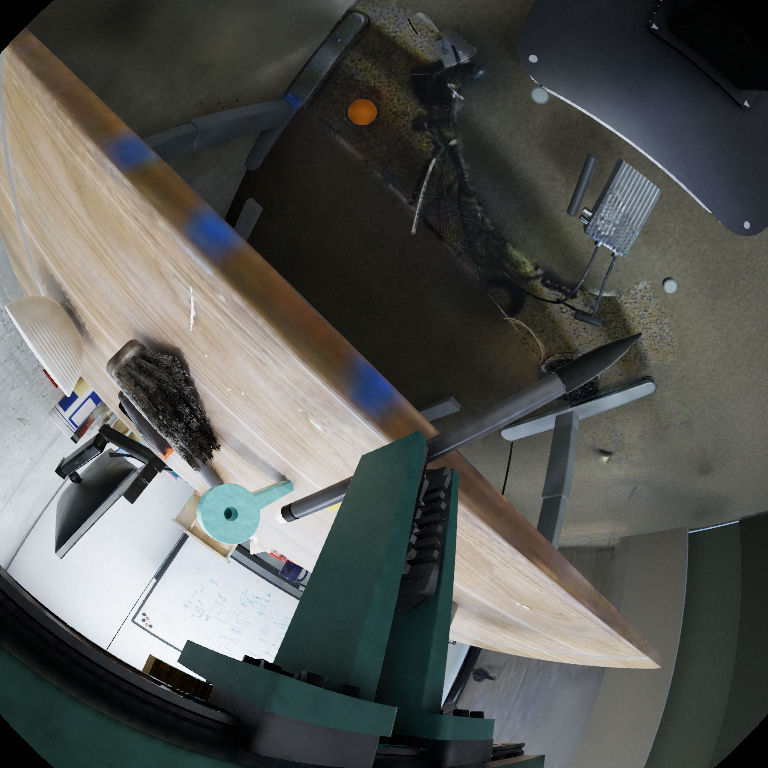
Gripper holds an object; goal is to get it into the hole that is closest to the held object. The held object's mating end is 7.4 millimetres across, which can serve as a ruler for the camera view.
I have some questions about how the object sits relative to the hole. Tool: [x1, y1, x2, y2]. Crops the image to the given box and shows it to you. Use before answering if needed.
[200, 430, 340, 570]
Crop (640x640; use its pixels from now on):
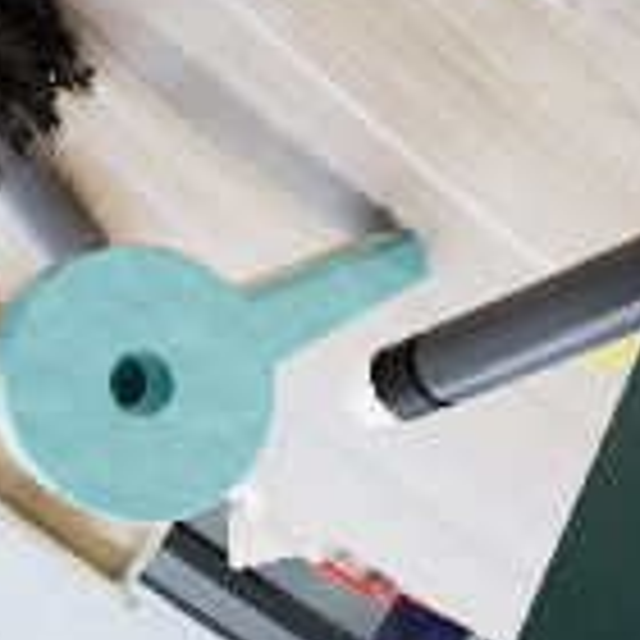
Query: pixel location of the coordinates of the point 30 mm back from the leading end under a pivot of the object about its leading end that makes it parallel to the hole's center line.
(490, 407)
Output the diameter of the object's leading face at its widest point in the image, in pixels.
65 px
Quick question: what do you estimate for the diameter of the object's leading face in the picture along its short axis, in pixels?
44 px
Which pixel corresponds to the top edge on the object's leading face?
(357, 366)
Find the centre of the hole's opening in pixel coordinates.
(141, 384)
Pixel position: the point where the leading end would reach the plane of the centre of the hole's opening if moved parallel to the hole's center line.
(128, 372)
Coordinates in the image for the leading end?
(363, 397)
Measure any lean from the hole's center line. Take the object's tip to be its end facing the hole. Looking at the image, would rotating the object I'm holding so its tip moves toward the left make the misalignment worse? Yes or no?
Yes
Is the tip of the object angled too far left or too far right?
Too far left
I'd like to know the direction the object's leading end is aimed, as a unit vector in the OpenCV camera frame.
[-0.82, 0.47, 0.32]
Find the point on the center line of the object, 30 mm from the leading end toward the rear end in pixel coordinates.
(601, 299)
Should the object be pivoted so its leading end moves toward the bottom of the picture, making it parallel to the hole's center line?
no
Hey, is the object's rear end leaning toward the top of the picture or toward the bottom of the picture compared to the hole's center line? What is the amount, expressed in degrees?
up, 19 deg
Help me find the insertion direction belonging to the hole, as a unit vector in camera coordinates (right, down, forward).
[-0.59, 0.31, 0.75]
